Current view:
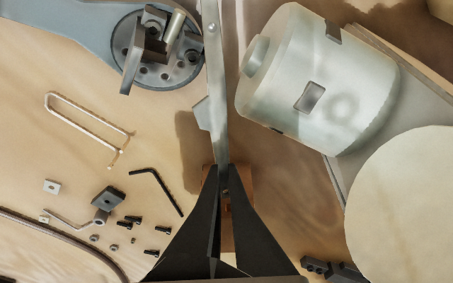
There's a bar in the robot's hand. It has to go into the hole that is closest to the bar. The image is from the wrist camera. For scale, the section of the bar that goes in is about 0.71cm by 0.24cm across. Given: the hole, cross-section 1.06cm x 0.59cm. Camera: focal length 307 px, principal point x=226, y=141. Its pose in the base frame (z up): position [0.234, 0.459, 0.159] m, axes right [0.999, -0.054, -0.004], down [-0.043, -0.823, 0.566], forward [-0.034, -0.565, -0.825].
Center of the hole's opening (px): x=234, y=207
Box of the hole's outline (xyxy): [225, 203, 244, 211]
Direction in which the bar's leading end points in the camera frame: [0.07, 0.82, 0.57]
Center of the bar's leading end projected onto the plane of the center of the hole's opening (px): x=227, y=205
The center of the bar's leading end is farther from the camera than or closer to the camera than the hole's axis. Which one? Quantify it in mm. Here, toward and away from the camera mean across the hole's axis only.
Farther, 1.6 mm
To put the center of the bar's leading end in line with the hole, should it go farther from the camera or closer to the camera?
Closer
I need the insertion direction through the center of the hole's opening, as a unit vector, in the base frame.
[0.00, -1.00, 0.00]
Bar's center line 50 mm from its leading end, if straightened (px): x=220, y=117
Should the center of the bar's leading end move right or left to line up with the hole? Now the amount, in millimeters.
Right, 4.1 mm
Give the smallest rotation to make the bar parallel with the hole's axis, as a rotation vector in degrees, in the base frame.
[-1, 0, -1]
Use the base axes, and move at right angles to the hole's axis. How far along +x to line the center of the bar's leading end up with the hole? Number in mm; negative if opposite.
4.2
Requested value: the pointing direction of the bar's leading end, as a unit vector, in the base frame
[0.02, -1.00, -0.01]
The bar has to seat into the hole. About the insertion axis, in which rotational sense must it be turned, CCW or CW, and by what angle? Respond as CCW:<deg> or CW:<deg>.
CW:15
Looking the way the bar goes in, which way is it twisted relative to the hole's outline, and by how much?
Counterclockwise, 15°
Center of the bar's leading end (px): x=226, y=197
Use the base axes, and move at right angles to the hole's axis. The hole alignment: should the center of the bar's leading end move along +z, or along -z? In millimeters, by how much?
+z, 1.4 mm
